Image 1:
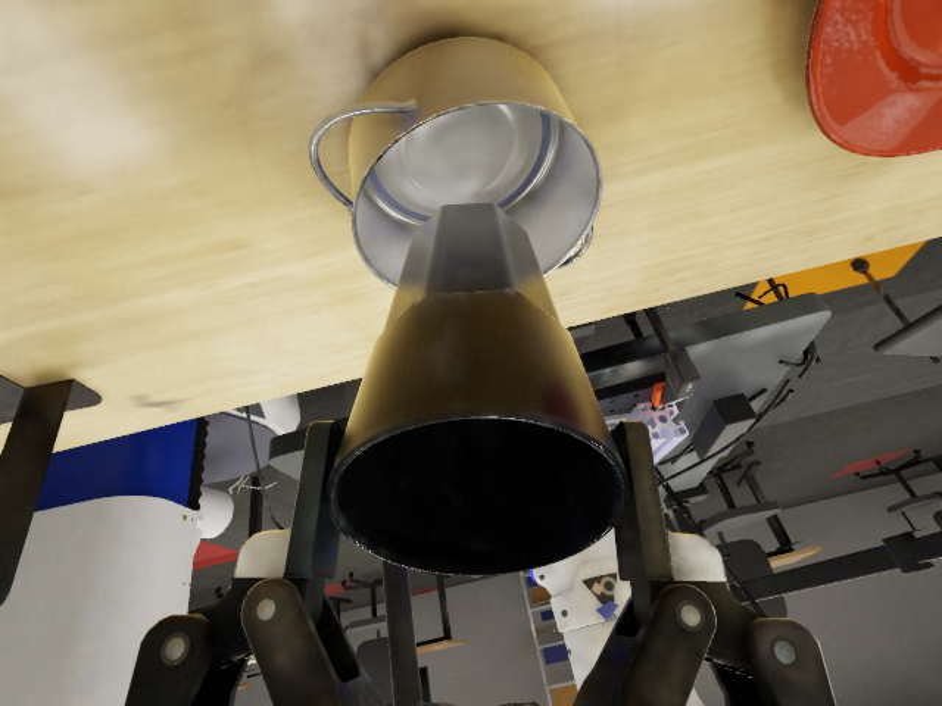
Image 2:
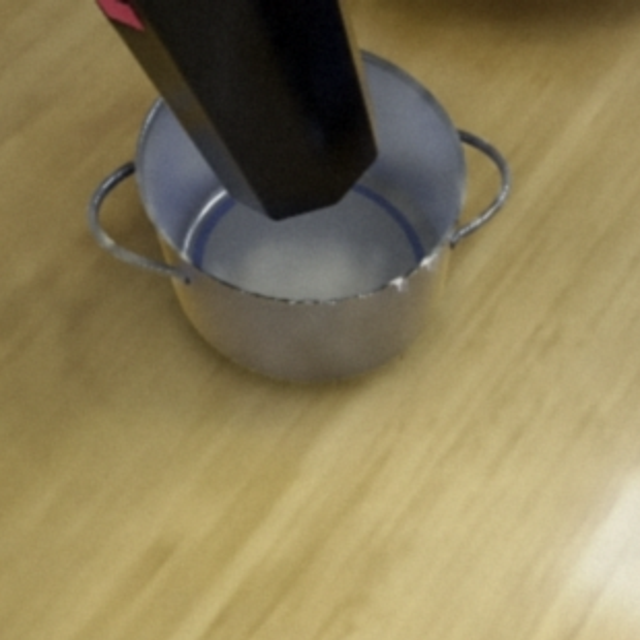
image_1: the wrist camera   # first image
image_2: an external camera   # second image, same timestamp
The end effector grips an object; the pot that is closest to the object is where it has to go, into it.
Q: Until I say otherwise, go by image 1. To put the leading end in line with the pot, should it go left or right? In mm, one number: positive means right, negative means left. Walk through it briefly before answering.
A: Leading end at (470, 256), pot at (480, 224)
Gap along the axis ≈ 12.5 mm
Pushed straight in, it lands at (465, 237)
Its miss has a component of 17.8 px left
Scale that way ≈ 2.14 px/mm
Offset = 17.8 / 2.14 = 8.3 mm
=> 8.3

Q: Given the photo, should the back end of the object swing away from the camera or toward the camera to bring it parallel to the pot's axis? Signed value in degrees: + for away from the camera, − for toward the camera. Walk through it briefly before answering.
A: If it were straight, the object would be seen about 48° from end-on
It's seen about 30° from end-on
Its back end leans 48 - 30 = 18° toward the camera, so its leading end points away from the camera
=> 18

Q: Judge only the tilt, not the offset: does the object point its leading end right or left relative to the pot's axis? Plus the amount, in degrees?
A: Right, 6°

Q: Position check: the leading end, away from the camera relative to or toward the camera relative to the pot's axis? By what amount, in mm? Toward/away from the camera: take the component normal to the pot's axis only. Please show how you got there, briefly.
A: Image 1: leading end at (470, 256), pot at (480, 224)
Image 2: leading end at (303, 156), pot at (304, 162)
Let g be the gap along the axis, d the offset away from image 1's camera, and s the offset to the right in image 1
s ≈ -8.4 mm
In image 1 it looks 12.2 mm out along the axis: 0.7 g + 0.71 d + 0.02 s = 12.2
In image 2 it looks 1.9 mm out along the axis: 0.71 g - 0.39 d + 0.59 s = 1.9
Solving: g = 12.5 mm, d = 5.1 mm
=> Away, 5.1 mm
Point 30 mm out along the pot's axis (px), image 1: (494, 272)
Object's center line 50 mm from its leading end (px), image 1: (472, 323)
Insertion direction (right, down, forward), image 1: [-0.20, -0.83, 0.52]
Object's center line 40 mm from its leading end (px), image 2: (250, 39)
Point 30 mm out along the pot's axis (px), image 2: (300, 86)
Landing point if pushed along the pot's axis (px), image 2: (305, 185)
